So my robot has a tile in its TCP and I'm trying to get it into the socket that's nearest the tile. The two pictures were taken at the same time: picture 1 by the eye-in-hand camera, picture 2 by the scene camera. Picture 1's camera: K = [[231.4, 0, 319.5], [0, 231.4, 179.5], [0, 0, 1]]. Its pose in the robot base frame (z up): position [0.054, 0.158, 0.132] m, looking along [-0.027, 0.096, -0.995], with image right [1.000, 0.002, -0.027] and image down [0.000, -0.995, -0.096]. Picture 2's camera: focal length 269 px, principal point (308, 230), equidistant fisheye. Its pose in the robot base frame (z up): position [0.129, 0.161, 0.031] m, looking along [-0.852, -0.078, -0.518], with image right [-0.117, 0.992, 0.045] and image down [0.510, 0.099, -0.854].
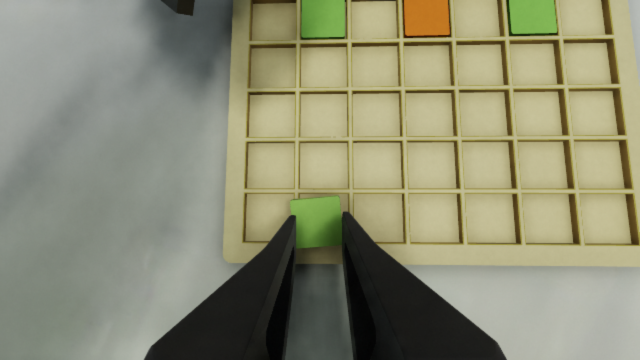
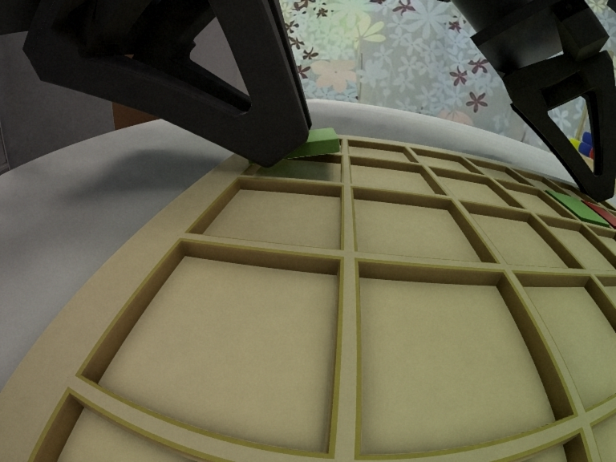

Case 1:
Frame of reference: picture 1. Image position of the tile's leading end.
(317, 220)
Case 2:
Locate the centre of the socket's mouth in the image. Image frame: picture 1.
(323, 217)
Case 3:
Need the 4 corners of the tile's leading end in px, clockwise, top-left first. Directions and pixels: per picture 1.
(290, 199), (339, 194), (343, 242), (296, 246)
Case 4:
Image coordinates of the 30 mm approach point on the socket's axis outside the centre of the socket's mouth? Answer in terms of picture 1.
(322, 222)
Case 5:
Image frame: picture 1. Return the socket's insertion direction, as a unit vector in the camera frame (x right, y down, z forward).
[0.03, 0.10, 1.00]
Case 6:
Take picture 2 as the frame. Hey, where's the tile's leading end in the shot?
(296, 149)
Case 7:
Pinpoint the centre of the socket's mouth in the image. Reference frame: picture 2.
(298, 162)
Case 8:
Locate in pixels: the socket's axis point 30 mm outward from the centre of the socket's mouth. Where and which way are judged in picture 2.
(302, 61)
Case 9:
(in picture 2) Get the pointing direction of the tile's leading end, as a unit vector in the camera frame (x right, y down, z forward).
[0.13, 0.87, 0.47]
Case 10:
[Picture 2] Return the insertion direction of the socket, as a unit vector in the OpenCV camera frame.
[-0.04, 0.85, 0.52]
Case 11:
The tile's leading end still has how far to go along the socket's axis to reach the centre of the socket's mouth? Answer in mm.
3.3 mm
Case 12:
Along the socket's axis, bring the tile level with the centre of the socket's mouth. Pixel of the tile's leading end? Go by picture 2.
(296, 159)
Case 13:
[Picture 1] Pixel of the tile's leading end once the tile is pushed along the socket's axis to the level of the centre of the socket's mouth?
(317, 220)
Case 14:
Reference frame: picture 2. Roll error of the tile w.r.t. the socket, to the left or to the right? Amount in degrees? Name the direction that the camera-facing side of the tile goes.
5.5° right
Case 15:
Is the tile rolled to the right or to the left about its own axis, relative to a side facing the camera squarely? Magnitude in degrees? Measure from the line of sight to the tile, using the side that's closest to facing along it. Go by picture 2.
5.3° left
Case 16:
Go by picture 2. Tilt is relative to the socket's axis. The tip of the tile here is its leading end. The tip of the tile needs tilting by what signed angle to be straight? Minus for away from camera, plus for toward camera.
-3.1°
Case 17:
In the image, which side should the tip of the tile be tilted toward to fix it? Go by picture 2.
Left
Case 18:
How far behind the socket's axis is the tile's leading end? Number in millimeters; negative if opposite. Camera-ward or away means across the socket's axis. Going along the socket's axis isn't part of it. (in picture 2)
3.3
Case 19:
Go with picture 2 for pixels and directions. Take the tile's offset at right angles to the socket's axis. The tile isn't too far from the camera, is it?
Yes, it is.
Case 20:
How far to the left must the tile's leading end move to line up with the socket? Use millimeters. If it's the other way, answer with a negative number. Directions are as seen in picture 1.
-3.2
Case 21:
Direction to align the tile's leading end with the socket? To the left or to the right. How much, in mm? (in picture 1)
3.2 mm right
